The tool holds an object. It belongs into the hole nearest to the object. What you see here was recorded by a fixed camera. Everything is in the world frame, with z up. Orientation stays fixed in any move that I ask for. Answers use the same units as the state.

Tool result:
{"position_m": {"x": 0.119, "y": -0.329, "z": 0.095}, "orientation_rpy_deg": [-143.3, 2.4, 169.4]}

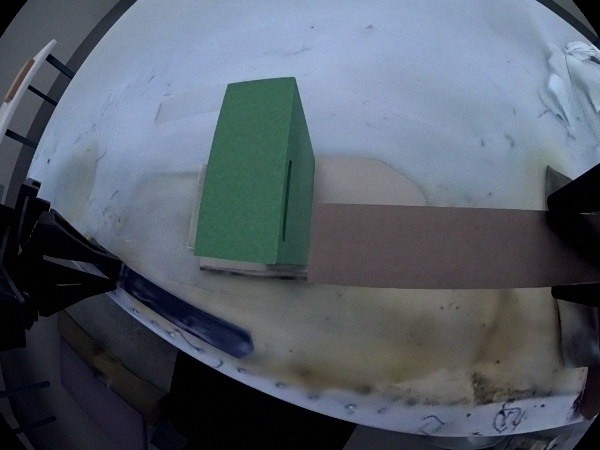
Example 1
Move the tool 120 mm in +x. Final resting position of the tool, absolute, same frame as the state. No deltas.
{"x": 0.239, "y": -0.329, "z": 0.095}
